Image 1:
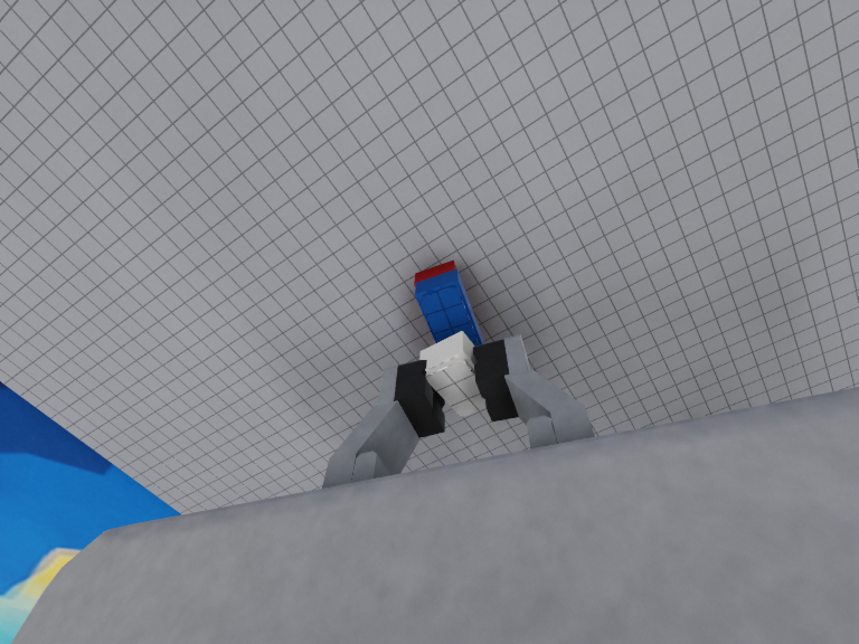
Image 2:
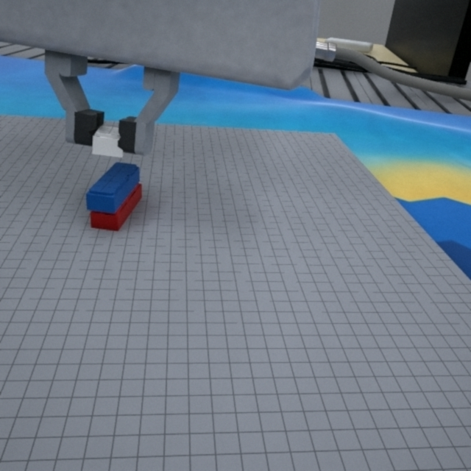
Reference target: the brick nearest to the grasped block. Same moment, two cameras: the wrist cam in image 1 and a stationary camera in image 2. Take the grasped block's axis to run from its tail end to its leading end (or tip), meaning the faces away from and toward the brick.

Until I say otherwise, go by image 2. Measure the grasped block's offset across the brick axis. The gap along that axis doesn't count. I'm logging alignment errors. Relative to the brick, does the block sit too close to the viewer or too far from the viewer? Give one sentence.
It sits too close to the viewer.
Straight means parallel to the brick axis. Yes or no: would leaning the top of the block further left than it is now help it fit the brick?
yes
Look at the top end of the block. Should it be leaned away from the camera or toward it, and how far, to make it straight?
Toward the camera, 6 degrees
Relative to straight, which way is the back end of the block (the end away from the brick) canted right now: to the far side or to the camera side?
Far side
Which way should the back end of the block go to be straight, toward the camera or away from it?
Toward the camera, by 6°.
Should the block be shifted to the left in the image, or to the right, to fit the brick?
It should be shifted to the right.
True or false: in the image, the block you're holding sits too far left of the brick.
True
